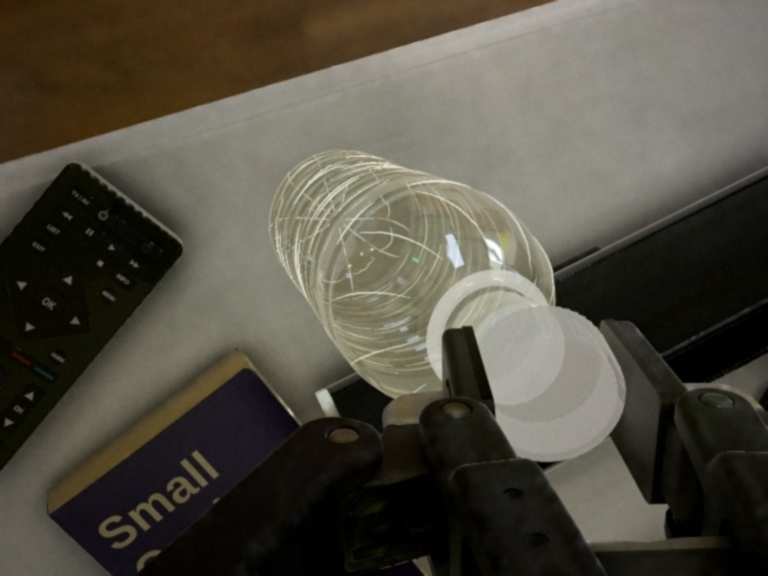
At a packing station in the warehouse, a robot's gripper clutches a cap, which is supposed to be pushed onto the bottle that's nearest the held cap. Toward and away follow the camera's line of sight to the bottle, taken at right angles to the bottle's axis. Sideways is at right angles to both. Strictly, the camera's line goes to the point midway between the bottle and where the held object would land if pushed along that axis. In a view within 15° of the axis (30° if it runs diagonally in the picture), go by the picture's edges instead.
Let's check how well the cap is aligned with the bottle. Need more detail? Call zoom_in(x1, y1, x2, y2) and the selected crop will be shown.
zoom_in(420, 240, 670, 490)
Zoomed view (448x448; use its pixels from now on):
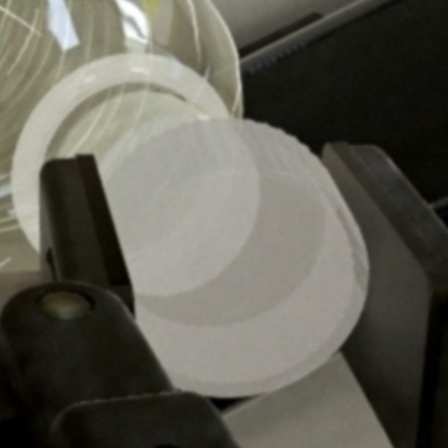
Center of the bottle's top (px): (173, 206)
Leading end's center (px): (214, 231)
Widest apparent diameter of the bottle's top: 195 px
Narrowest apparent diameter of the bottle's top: 166 px
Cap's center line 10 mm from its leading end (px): (231, 273)
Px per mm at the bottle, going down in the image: 8.1
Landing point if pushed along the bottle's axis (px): (175, 202)
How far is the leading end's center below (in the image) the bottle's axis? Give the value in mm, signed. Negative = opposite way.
-0.6
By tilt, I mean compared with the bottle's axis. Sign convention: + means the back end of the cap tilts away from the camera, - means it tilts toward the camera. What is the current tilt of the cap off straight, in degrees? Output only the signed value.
-8
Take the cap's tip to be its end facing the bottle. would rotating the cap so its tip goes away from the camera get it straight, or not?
no
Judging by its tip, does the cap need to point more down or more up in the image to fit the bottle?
down
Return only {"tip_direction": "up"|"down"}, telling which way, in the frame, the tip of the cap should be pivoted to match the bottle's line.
{"tip_direction": "down"}
